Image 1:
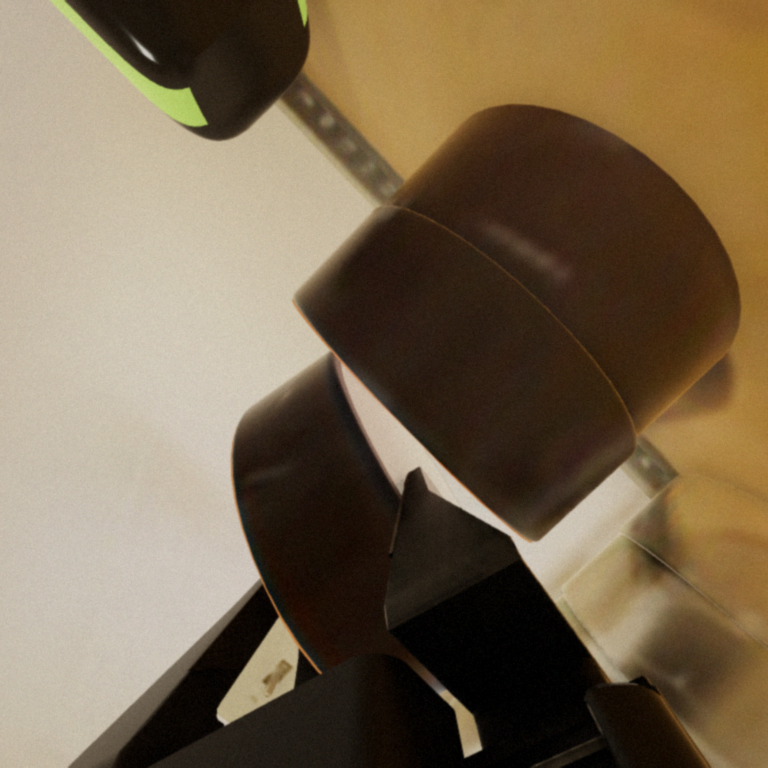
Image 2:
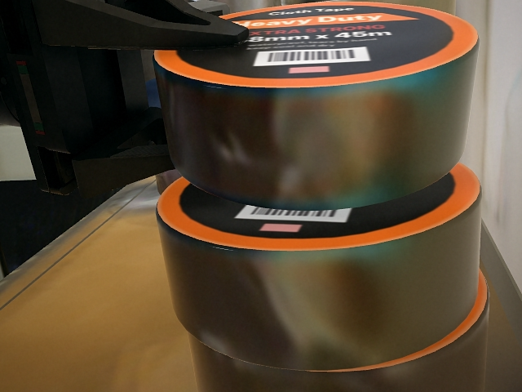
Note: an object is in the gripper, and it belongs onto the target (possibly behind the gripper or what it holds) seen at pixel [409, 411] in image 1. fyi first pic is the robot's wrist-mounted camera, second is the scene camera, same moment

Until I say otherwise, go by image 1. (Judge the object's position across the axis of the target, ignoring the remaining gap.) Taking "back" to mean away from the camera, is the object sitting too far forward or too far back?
too far back
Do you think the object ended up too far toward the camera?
No
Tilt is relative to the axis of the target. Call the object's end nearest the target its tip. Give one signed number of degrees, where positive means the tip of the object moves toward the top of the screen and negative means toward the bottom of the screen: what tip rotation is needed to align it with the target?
11
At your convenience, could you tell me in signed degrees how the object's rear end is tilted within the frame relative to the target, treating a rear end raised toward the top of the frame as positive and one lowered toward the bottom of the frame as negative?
+11°
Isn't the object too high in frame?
No
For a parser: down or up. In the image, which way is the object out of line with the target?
down
